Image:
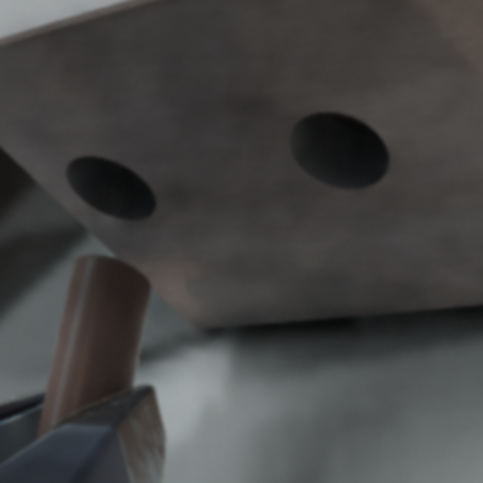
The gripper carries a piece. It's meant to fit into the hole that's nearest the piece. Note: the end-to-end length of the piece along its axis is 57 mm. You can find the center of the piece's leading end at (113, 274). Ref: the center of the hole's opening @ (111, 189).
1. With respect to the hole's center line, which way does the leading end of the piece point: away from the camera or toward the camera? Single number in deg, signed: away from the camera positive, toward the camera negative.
-4
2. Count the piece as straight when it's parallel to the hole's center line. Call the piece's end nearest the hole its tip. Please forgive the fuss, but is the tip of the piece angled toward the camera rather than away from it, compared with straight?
Yes
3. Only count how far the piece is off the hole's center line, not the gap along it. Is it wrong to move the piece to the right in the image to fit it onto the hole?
Yes
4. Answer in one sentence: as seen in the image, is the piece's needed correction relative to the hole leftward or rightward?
Its needed correction is leftward.
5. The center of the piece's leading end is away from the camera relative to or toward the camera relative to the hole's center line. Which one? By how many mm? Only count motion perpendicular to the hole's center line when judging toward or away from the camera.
Away, 10.1 mm
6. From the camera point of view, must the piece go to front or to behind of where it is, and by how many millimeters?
To front, 10.1 mm
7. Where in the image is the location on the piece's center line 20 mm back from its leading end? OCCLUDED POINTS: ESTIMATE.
(91, 388)
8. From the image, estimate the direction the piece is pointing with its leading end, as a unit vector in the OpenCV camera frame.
[0.09, -0.88, 0.47]
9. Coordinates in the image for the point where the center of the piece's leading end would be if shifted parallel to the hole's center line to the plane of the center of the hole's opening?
(125, 224)
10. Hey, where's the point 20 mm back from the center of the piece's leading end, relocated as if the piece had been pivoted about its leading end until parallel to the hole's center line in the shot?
(87, 384)
